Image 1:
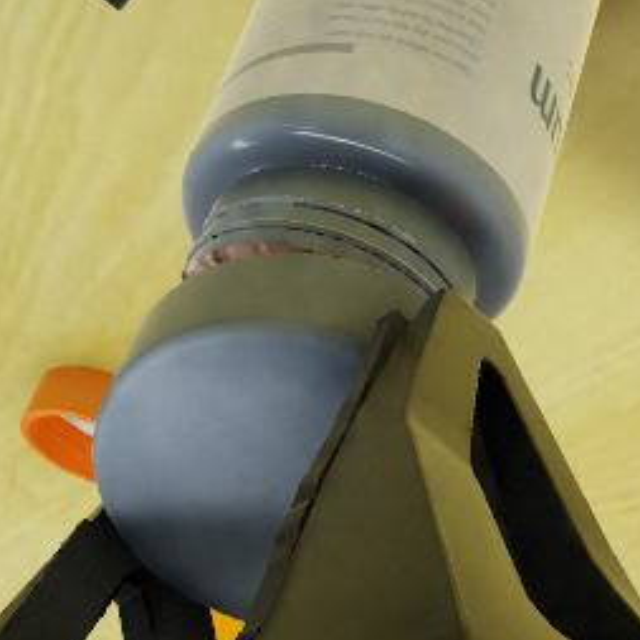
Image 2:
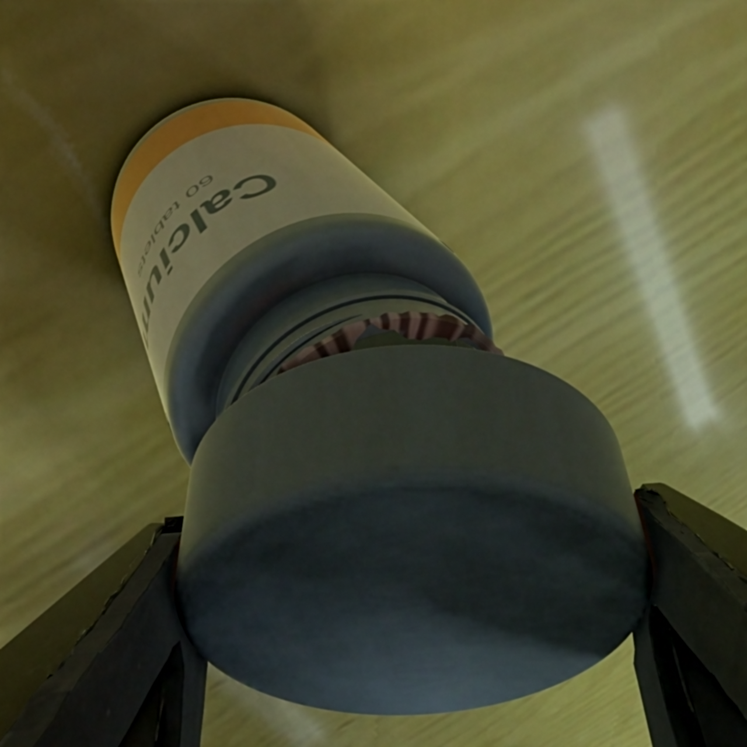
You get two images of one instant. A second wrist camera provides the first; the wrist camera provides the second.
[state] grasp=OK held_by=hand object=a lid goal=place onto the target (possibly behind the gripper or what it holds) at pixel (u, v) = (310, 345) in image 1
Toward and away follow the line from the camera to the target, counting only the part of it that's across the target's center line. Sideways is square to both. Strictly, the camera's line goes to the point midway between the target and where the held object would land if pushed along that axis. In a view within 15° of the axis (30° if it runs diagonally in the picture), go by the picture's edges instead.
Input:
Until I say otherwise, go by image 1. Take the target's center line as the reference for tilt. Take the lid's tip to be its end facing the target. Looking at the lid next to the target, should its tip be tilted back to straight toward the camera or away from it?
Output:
Its tip should be tilted back toward the camera.
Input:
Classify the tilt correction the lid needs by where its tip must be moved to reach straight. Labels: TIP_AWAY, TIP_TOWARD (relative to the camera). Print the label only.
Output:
TIP_TOWARD
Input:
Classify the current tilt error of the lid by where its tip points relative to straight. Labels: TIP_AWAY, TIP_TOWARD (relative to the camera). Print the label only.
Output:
TIP_AWAY
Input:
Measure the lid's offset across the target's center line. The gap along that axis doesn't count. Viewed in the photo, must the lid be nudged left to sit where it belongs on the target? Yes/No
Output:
Yes
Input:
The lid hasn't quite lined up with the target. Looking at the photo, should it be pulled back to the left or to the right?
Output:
It should be pulled back to the left.
